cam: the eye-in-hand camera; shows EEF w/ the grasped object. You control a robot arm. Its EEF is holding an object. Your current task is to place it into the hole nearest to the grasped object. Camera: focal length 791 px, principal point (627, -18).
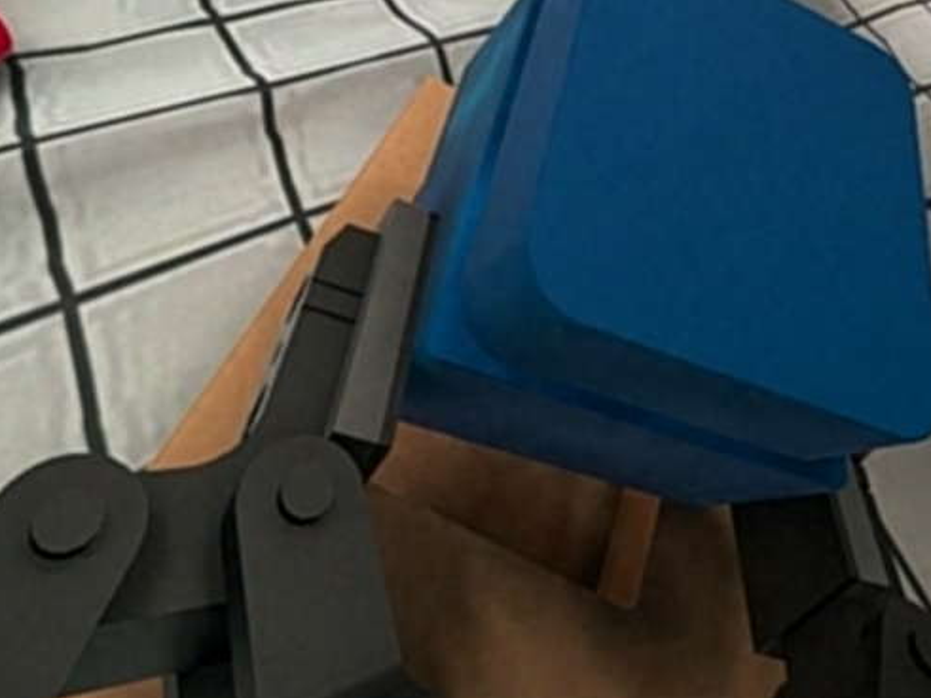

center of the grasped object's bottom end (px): (574, 266)
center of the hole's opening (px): (529, 334)
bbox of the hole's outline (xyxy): [268, 134, 713, 613]
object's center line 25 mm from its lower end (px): (643, 224)
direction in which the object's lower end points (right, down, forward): [-0.49, 0.52, 0.70]
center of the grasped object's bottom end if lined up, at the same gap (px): (555, 299)
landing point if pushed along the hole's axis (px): (548, 302)

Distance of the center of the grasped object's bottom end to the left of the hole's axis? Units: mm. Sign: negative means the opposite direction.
-3.4

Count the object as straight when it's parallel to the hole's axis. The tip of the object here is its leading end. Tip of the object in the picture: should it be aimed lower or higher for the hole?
lower

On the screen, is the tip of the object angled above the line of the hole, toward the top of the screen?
Yes

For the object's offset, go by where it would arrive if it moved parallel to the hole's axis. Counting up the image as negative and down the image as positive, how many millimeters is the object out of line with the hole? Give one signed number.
-6.8 mm

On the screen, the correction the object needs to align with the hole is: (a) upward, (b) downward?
(b) downward

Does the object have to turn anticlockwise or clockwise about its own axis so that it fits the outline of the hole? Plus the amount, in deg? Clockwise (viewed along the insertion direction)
12° clockwise

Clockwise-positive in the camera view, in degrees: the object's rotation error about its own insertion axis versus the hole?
-12°

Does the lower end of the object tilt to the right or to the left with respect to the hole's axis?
left

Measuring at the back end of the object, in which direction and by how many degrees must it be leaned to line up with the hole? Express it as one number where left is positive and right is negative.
+8°
